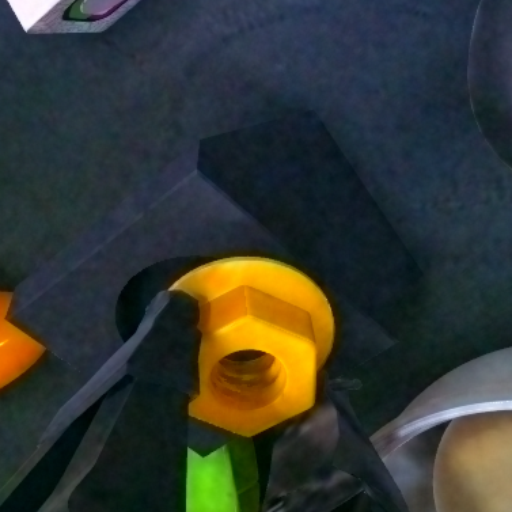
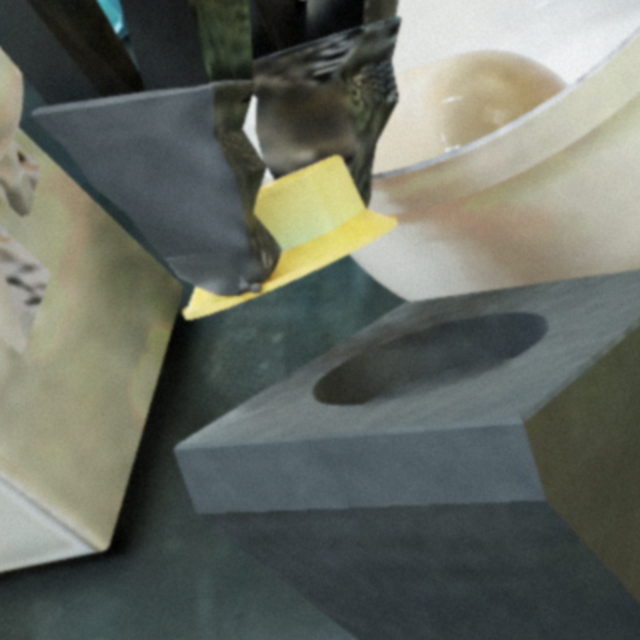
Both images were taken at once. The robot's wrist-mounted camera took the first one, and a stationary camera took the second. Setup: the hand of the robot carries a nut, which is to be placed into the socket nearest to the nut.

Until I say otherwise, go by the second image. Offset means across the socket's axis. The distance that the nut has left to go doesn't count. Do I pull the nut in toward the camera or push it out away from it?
Pull it in toward the camera, 8 mm.

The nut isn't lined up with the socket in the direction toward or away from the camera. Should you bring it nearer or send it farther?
Nearer

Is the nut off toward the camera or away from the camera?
away from the camera

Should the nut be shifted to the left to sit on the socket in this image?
No

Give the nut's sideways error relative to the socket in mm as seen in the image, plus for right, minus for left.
-16 mm

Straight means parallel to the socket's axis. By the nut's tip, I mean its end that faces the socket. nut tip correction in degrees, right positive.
-6.8

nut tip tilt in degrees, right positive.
6.8

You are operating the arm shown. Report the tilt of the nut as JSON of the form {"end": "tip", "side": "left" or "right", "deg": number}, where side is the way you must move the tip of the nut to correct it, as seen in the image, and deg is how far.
{"end": "tip", "side": "left", "deg": 6.8}

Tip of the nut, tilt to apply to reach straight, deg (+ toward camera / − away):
-4.4°

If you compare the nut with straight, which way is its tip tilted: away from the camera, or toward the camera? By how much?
Toward the camera, 4.4 degrees

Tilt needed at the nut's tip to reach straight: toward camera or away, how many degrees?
Away, 4.4°
